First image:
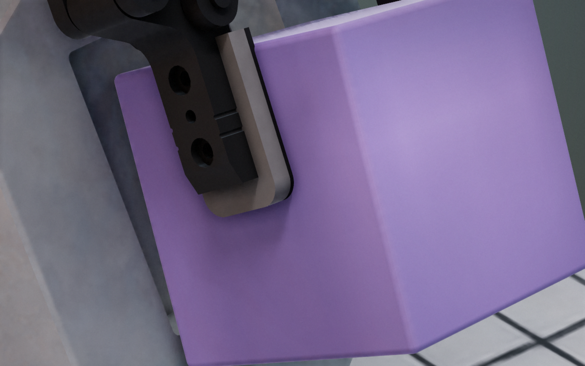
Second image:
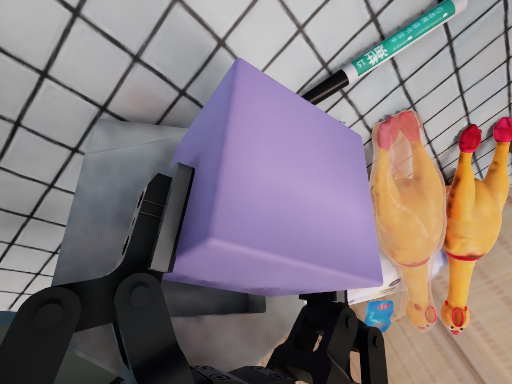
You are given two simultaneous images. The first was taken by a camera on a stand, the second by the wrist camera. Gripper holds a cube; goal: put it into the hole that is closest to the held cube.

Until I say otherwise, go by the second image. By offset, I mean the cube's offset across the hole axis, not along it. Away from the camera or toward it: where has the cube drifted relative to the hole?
Away from it
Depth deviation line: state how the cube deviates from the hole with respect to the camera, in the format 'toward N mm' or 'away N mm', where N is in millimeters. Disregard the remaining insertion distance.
away 8.7 mm
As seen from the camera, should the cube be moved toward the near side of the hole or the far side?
near
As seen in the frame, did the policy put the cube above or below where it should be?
Above
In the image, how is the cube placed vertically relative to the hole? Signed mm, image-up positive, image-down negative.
+8.3 mm
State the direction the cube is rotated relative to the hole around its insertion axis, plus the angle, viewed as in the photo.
clockwise, 8°
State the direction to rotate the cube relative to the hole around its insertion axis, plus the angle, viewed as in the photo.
counterclockwise, 8°
